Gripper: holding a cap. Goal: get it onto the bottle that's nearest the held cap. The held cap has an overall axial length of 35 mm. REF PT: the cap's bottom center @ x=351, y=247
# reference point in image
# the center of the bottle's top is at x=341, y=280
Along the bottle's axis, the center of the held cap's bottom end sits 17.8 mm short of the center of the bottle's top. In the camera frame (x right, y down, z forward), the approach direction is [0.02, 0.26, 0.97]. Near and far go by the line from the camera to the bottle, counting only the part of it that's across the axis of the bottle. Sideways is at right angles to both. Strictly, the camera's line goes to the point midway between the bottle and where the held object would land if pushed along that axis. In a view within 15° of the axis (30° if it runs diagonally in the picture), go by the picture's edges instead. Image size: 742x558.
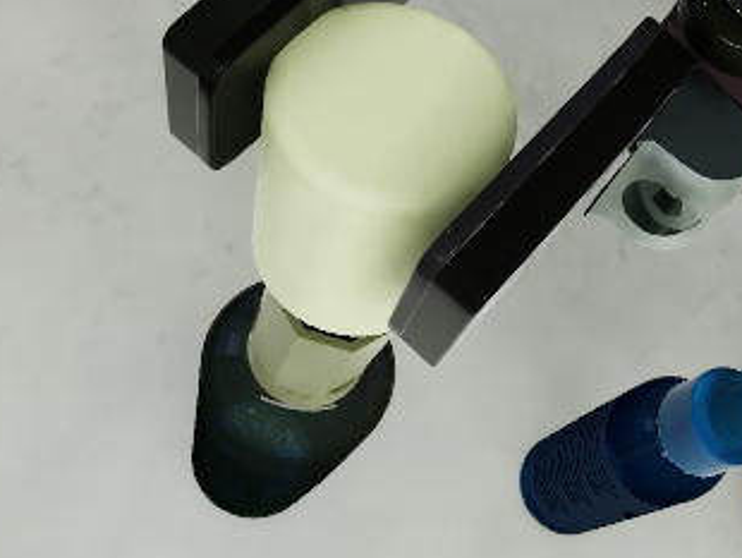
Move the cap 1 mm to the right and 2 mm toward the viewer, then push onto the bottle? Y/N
No. That move goes the wrong way. Tilt the cap's rear end 4° to the right and 3° toward the viewer, pivoting on its bottom. Move the cap 1 mm to the right and 2 mm away from the viewer. Then slide it straight on.
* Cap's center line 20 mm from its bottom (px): x=380, y=170
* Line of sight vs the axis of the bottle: 21°
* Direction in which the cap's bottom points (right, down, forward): [0.05, 0.33, 0.94]
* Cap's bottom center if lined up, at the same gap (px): x=366, y=236
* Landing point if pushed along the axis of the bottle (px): x=327, y=290
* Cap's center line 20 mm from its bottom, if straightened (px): x=386, y=183
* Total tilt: 5°
